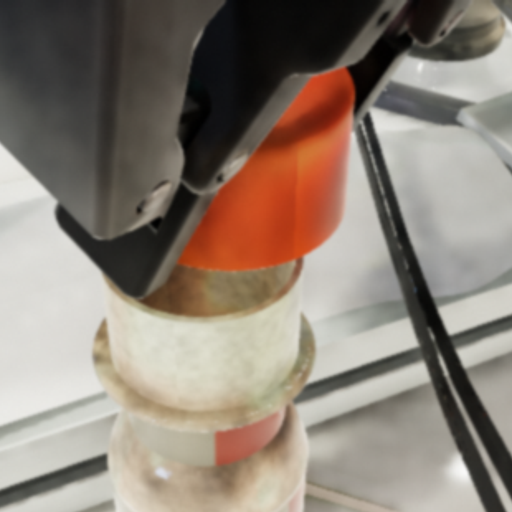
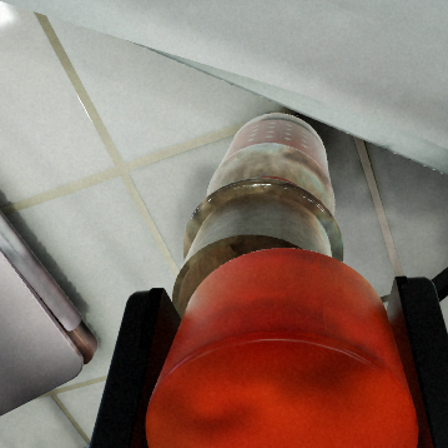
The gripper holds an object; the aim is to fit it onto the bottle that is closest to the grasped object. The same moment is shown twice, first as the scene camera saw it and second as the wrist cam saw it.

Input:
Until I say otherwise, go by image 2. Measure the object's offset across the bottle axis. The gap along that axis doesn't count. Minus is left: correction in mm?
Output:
-7 mm
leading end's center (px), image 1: [230, 198]
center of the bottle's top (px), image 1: [202, 254]
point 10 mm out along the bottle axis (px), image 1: [201, 211]
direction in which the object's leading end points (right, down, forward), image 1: [-0.08, 0.71, 0.70]
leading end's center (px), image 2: [286, 337]
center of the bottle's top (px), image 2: [254, 308]
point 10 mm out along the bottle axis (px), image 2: [250, 338]
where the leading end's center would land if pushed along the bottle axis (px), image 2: [287, 309]
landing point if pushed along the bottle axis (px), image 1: [231, 237]
